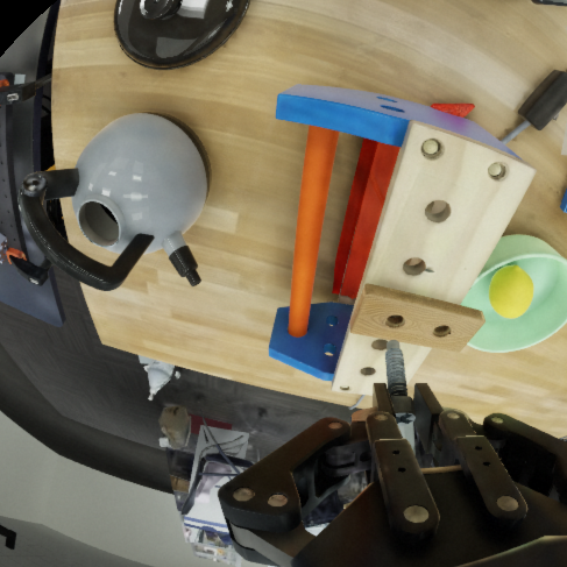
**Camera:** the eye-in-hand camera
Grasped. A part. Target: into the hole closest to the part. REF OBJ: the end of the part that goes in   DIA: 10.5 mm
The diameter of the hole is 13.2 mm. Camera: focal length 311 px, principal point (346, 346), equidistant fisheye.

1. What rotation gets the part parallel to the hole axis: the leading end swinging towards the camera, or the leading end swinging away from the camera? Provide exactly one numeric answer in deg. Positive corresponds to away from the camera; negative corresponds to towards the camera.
-1

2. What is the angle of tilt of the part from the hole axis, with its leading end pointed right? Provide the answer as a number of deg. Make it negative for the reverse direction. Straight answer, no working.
-1

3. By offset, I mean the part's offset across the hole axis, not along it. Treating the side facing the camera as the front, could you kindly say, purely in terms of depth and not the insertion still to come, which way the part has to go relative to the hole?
Toward the back

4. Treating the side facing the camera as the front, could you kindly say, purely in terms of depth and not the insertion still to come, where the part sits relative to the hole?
In front of it
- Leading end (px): (392, 343)
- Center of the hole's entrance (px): (395, 322)
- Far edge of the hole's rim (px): (395, 328)
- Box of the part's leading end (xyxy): [386, 339, 399, 347]
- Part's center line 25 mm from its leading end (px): (396, 377)
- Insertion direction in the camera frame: [0.03, -0.80, 0.60]
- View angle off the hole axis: 49°
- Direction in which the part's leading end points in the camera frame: [0.01, -0.79, 0.61]
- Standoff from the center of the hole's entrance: 19 mm
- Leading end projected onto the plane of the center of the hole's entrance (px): (390, 320)
